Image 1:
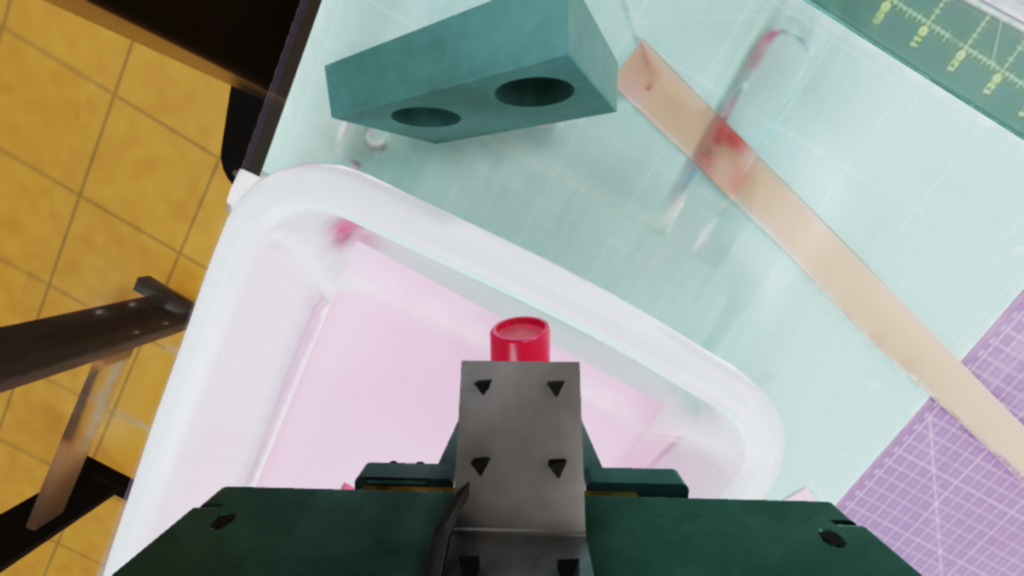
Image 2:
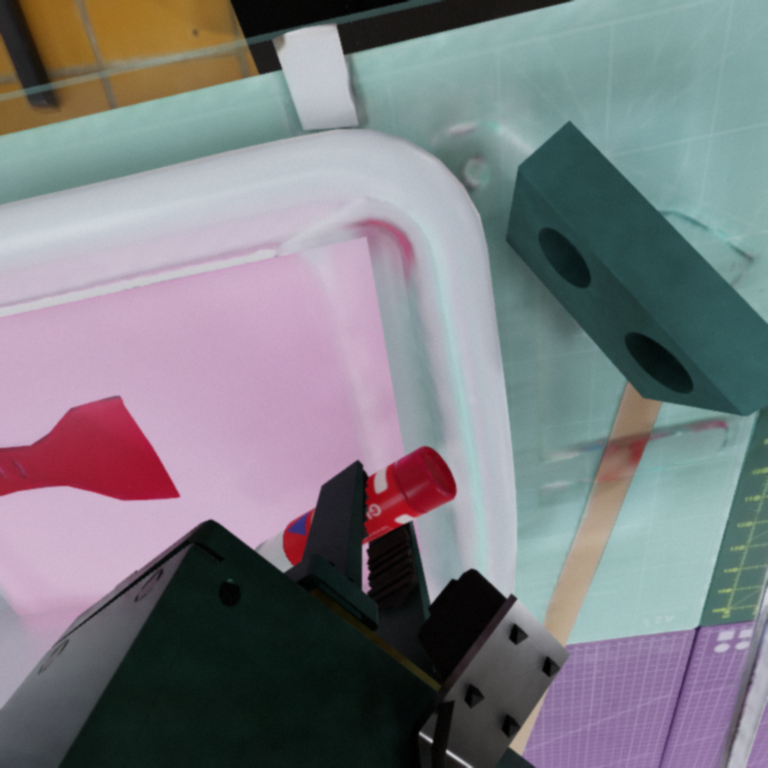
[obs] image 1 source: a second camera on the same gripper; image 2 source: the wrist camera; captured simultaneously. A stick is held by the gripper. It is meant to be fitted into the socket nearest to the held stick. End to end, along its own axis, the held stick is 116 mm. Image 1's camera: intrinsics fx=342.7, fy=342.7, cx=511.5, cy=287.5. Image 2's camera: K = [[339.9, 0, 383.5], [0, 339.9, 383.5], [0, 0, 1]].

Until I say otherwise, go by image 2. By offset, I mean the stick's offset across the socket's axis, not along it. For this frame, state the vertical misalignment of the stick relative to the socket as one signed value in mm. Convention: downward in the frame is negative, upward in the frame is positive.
+11.9 mm

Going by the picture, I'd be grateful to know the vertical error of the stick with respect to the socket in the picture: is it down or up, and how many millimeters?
Up, 11.9 mm

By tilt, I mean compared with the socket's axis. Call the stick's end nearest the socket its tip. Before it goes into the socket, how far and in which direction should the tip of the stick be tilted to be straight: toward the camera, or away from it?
4° away from the camera

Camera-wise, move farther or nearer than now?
Nearer

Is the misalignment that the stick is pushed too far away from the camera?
Yes

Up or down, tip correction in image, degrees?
Up 3°

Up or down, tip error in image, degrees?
Down 3°
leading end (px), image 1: (520, 327)
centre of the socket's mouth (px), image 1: (534, 93)
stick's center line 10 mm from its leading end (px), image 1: (521, 347)
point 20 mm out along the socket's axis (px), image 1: (535, 150)
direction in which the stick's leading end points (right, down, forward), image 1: [-0.05, -0.96, -0.28]
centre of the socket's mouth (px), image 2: (656, 362)
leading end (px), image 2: (439, 470)
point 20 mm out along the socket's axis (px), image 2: (607, 394)
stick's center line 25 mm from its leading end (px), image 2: (397, 496)
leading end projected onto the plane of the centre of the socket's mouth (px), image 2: (631, 339)
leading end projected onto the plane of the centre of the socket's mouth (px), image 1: (511, 102)
